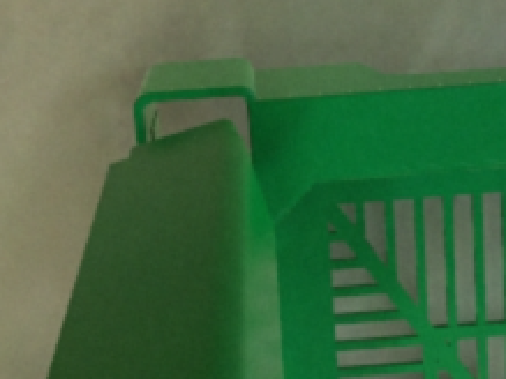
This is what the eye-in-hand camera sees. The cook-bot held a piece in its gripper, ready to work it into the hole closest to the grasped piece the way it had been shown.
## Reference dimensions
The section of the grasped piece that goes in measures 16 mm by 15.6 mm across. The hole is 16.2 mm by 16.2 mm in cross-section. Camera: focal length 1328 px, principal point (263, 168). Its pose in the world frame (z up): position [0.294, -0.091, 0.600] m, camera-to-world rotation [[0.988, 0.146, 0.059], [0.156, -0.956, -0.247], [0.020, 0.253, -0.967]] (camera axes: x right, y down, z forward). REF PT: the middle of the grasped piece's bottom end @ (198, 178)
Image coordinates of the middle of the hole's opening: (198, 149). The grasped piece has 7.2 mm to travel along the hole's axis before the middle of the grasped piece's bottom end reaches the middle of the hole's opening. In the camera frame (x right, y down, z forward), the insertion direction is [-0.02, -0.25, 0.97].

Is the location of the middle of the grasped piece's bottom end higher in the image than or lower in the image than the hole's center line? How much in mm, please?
Lower, 2.6 mm
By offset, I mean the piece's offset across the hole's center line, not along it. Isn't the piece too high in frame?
No
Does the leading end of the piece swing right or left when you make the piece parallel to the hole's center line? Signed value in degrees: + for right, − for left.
0
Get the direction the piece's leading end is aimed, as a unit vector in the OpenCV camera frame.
[-0.01, -0.33, 0.95]
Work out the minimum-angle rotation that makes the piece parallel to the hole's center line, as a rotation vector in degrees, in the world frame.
[-4, 0, 0]
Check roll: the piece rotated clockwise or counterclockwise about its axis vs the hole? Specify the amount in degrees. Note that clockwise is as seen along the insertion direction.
Counterclockwise, 14 degrees
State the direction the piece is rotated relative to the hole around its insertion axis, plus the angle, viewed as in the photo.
counterclockwise, 14°
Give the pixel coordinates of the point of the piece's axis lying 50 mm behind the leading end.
(184, 323)
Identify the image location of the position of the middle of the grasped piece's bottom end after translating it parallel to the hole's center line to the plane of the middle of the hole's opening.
(199, 166)
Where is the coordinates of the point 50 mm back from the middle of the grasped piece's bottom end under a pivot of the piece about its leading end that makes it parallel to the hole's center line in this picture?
(186, 292)
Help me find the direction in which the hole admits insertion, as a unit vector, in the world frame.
[0.00, 0.00, -1.00]
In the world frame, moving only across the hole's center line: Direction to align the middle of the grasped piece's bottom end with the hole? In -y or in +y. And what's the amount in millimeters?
+y, 2.6 mm
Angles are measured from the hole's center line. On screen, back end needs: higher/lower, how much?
Higher, 4°
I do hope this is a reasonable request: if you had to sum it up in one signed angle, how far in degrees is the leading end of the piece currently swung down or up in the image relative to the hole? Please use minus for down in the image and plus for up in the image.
+4°
